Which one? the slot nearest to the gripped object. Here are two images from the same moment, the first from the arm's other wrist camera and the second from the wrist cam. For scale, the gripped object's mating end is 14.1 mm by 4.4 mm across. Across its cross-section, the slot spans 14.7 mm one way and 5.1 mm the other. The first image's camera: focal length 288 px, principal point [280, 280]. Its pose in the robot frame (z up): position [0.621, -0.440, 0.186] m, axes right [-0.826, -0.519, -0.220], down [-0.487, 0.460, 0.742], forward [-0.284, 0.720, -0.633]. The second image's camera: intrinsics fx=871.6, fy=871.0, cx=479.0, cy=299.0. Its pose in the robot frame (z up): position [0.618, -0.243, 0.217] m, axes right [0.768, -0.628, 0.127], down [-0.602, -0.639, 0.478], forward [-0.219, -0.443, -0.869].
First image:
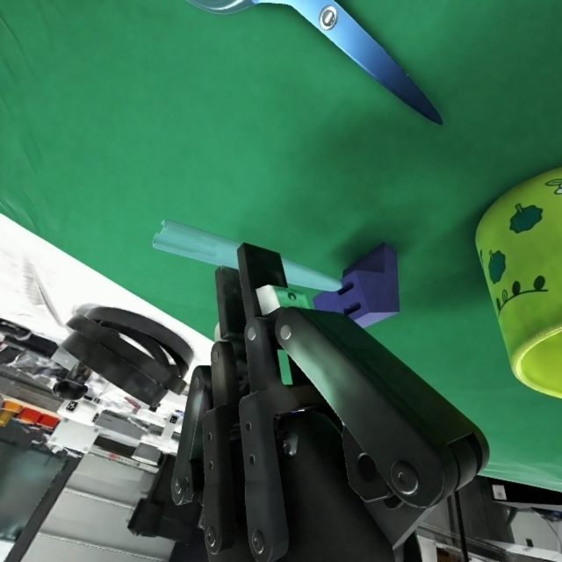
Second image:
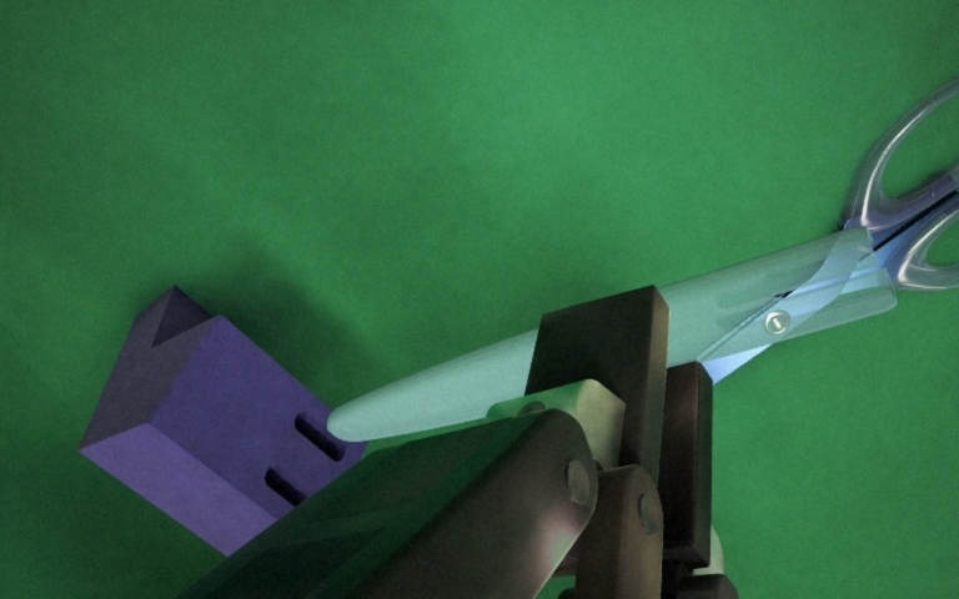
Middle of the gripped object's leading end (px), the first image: [340, 287]
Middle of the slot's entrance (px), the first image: [345, 288]
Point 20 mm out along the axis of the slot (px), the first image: [322, 287]
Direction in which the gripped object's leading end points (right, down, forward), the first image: [0.78, 0.21, 0.59]
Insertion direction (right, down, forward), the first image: [0.83, 0.05, 0.56]
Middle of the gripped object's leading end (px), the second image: [331, 429]
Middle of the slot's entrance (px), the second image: [320, 436]
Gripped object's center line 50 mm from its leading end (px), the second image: [527, 371]
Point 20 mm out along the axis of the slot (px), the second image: [380, 418]
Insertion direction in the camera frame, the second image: [-0.73, 0.28, 0.62]
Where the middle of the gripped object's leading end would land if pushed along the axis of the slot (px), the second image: [320, 432]
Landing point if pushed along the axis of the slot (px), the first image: [344, 287]
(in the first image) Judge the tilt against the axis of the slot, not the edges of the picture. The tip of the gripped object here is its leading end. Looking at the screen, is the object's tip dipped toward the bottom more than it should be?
Yes
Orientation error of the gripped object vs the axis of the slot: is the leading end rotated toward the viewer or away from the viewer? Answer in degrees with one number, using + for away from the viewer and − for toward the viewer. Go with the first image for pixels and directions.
+3
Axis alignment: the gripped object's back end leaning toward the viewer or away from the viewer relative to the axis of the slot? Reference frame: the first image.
Toward
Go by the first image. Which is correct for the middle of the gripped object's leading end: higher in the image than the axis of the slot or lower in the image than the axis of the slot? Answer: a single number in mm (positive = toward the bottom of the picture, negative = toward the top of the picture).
-0.3
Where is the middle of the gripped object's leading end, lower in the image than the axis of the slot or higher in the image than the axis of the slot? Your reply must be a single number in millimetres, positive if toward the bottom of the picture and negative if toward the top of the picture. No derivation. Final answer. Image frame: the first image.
-0.3
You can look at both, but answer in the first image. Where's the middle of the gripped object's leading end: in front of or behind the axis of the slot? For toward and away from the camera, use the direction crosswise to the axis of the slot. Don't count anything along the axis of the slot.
Behind
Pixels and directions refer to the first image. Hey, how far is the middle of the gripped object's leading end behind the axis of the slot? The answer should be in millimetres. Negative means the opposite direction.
+0.7
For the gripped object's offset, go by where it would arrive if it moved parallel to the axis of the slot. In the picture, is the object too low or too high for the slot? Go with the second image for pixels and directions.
It's too high in the picture.
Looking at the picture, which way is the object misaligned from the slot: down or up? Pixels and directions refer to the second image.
Up
